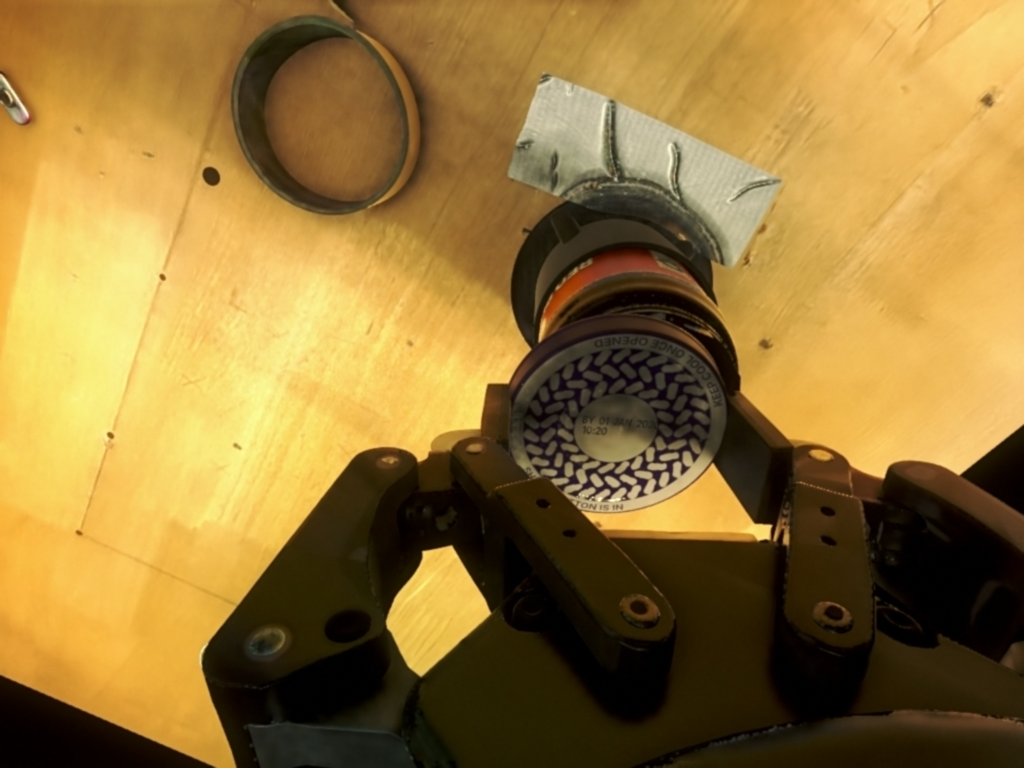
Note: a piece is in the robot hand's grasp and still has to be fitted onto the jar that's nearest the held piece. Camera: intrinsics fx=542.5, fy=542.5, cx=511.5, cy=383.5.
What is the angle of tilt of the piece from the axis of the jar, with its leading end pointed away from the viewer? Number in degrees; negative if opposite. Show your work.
Leading end at [611, 413]
10 mm back along its center line: [616, 432]
If it were straight, that would be at [613, 430]
The difference has a component of 3.3 px away from the viewer
At about 3.03 px/mm, that's 3.3 / 3.03 = 1.1 mm
Its back end leans asin(1.1 / 10) = 6° that way, so its leading end points toward the viewer
=> -6

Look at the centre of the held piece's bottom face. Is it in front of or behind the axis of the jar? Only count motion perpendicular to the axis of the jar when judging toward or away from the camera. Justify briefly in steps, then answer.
Leading end at [611, 413], jar at [644, 408]
Gap along the axis ≈ 7.3 mm
Pushed straight on, it lands at [609, 402]
Its miss has a component of 13.2 px toward the viewer
Scale that way ≈ 2.81 px/mm
Offset = 13.2 / 2.81 = 4.7 mm
=> In front

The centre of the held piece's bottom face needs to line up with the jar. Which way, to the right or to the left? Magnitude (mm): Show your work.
Leading end at [611, 413], jar at [644, 408]
Gap along the axis ≈ 7.3 mm
Pushed straight on, it lands at [609, 402]
Its miss has a component of 33.0 px to the left
Scale that way ≈ 3.24 px/mm
Offset = 33.0 / 3.24 = 10.2 mm
=> 10.2 mm right

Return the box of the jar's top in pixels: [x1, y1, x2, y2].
[551, 320, 740, 484]

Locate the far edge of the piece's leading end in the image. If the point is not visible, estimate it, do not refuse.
[630, 493]

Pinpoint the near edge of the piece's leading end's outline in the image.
[588, 316]

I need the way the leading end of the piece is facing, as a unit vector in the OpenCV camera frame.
[0.01, -0.51, 0.86]

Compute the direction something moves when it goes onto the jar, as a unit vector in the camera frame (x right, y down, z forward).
[0.09, -0.43, 0.90]

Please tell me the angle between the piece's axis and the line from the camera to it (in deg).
35

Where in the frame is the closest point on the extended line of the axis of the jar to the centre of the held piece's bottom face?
[647, 419]
